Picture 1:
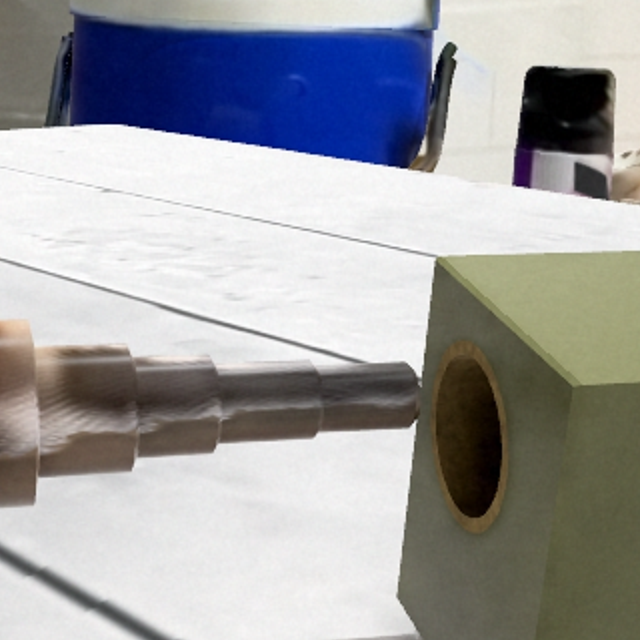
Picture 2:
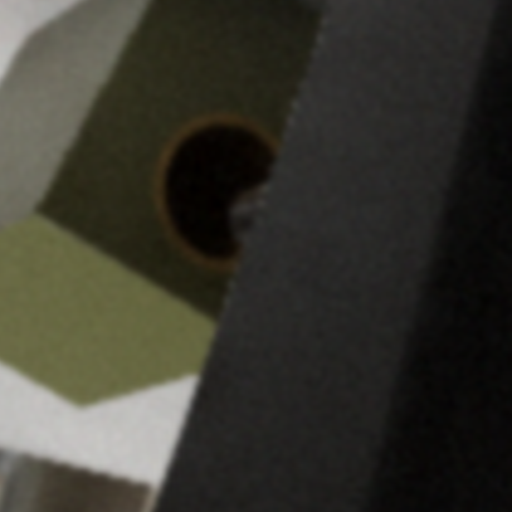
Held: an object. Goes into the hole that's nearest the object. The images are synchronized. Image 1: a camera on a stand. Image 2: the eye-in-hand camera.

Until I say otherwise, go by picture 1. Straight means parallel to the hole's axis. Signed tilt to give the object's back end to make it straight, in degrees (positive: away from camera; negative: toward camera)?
-4°
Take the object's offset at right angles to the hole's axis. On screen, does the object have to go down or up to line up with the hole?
Down
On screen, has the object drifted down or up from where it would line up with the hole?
Up
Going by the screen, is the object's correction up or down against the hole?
The correction is down on the screen.
